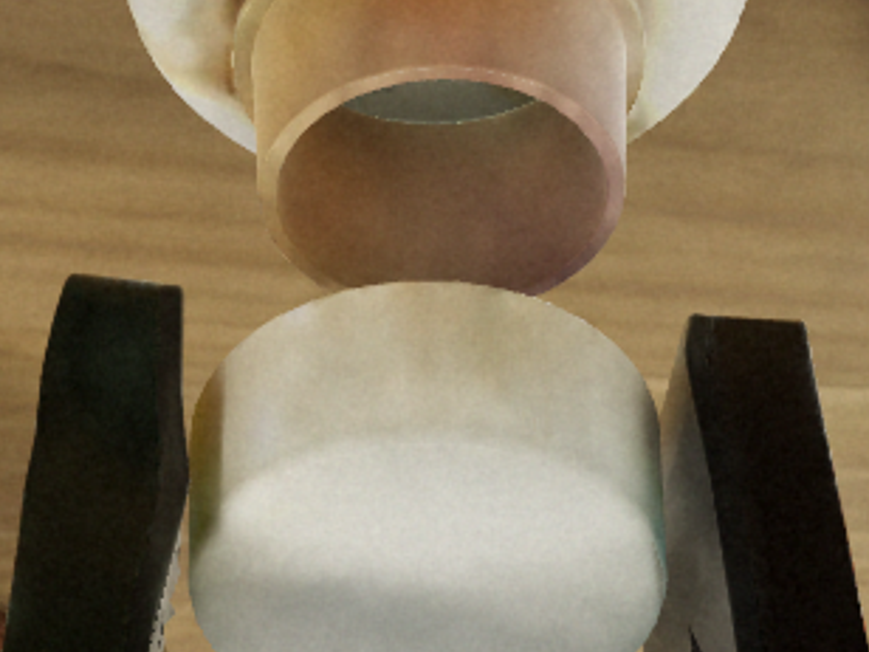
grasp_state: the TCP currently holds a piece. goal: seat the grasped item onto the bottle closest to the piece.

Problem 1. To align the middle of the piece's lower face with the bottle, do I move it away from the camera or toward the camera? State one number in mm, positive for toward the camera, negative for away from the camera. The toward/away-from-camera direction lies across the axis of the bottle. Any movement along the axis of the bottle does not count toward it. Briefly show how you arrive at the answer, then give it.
Leading end at [423, 437], bottle at [441, 199]
Gap along the axis ≈ 13.8 mm
Pushed straight on, it lands at [420, 260]
Its miss has a component of 60.6 px away from the camera
Scale that way ≈ 11.08 px/mm
Offset = 60.6 / 11.08 = 5.5 mm
Answer: 5.5
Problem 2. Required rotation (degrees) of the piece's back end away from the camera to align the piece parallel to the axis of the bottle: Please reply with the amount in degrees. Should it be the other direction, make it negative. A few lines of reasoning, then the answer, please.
Leading end at [423, 437]
10 mm back along its center line: [426, 576]
If it were straight, that would be at [426, 582]
The difference has a component of 5.0 px toward the camera
At about 10.38 px/mm, that's 5.0 / 10.38 = 0.5 mm
Its back end leans asin(0.5 / 10) = 3° that way, so its leading end points away from the camera
Answer: 3
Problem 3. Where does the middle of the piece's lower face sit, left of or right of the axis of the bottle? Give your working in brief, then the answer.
Leading end at [423, 437], bottle at [441, 199]
Gap along the axis ≈ 13.8 mm
Pushed straight on, it lands at [420, 260]
Its miss has a component of 22.3 px left
Scale that way ≈ 16.43 px/mm
Offset = 22.3 / 16.43 = 1.4 mm
Answer: left
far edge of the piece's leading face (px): [427, 581]
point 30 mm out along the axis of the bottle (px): [452, 622]
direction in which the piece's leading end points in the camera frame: [0.03, -0.69, 0.72]
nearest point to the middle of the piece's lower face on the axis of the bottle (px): [445, 377]
